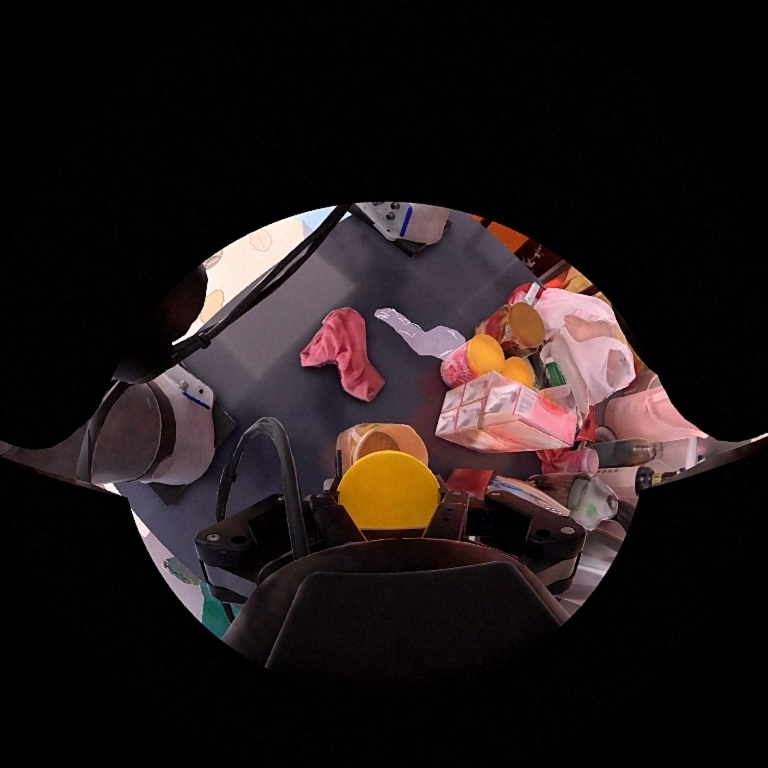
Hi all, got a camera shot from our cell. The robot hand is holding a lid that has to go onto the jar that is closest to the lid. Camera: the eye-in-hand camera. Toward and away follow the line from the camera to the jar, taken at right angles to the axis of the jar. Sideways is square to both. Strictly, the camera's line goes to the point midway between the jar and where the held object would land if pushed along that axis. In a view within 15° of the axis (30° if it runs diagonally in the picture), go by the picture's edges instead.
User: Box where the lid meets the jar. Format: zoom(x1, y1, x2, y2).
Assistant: zoom(290, 390, 530, 630)
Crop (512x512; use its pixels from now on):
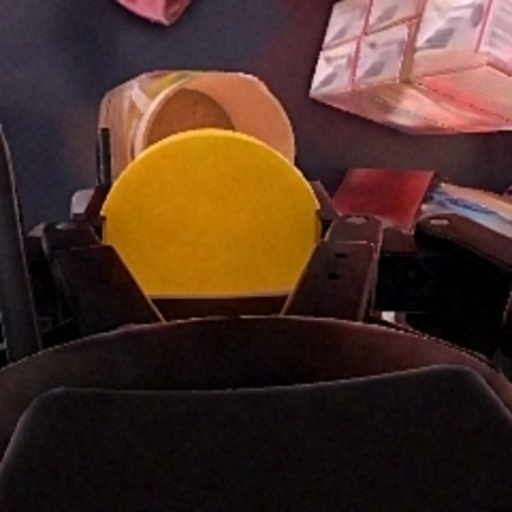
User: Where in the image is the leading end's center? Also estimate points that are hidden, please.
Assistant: x=209, y=231
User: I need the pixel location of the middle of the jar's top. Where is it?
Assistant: x=221, y=151
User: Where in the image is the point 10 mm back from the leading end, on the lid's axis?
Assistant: x=210, y=240
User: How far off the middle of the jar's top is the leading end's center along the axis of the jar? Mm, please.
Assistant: 29 mm
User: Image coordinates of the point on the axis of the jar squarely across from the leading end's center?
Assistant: x=252, y=154
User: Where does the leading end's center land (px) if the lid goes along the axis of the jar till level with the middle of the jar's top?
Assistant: x=184, y=217
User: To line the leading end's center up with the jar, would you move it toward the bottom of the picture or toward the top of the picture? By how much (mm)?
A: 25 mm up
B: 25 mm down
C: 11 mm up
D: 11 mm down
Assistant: A
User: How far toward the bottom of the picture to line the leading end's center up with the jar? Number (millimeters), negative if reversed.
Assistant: -25
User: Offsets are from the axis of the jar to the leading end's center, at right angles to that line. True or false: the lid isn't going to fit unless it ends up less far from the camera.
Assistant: False
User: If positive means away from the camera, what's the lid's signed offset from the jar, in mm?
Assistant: -6 mm
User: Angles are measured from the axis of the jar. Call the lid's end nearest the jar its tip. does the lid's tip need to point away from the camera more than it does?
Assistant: no
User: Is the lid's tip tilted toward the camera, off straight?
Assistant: No.
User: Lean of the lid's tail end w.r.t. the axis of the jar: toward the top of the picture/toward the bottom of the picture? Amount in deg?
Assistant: 9° down
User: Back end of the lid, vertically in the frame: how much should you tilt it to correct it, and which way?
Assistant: 9°, up
